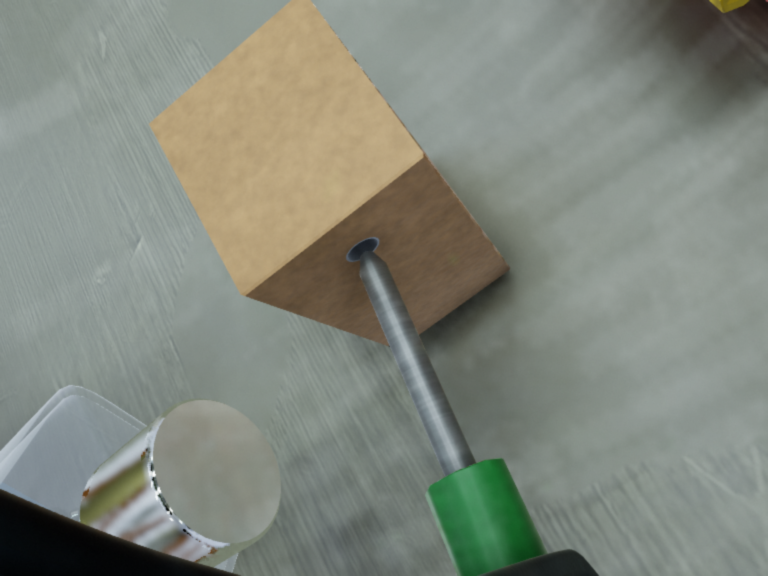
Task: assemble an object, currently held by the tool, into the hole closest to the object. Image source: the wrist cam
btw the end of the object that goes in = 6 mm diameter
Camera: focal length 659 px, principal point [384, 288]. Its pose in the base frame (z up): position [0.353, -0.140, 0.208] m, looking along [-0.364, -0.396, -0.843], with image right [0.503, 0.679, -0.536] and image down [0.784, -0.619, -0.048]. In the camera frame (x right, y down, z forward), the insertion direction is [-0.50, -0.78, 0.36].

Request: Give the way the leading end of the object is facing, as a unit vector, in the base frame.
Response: [-0.99, 0.09, -0.14]
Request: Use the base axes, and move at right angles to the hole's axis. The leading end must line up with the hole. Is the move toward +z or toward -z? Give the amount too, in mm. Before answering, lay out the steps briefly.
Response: Move to the right ≈ -0.1 mm, along [0.00, 0.91, -0.42]
Move further from the camera ≈ -0.3 mm, along [0.00, -0.42, -0.91]
z: -0.1 × -0.42 + -0.3 × -0.91 = 0.3 mm
Answer: +z, 0.3 mm
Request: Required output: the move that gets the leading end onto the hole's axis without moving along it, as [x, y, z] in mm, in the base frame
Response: [0.0, 0.0, 0.3]
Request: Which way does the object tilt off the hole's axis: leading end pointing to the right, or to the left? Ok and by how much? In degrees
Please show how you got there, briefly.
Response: Leading end at [366, 254]
50 mm back along its center line: [467, 485]
If it were straight, that would be at [504, 468]
The difference has a component of 39.6 px to the left
At about 5.69 px/mm, that's 39.6 / 5.69 = 7.0 mm
Its rear end leans asin(7.0 / 50) = 8° that way, so its leading end points to the right
Answer: Right, 8°
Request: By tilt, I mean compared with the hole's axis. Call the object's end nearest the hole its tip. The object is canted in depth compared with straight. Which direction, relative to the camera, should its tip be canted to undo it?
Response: Toward the camera
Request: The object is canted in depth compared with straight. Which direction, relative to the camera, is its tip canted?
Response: Away from the camera
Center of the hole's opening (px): [362, 249]
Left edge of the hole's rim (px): [348, 258]
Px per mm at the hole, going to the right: 4.8
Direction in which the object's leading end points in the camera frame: [-0.36, -0.82, 0.44]
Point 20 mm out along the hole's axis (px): [413, 327]
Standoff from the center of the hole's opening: 1.2 mm
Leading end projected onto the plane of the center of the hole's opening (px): [363, 249]
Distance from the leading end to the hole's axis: 0.3 mm
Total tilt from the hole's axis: 9°
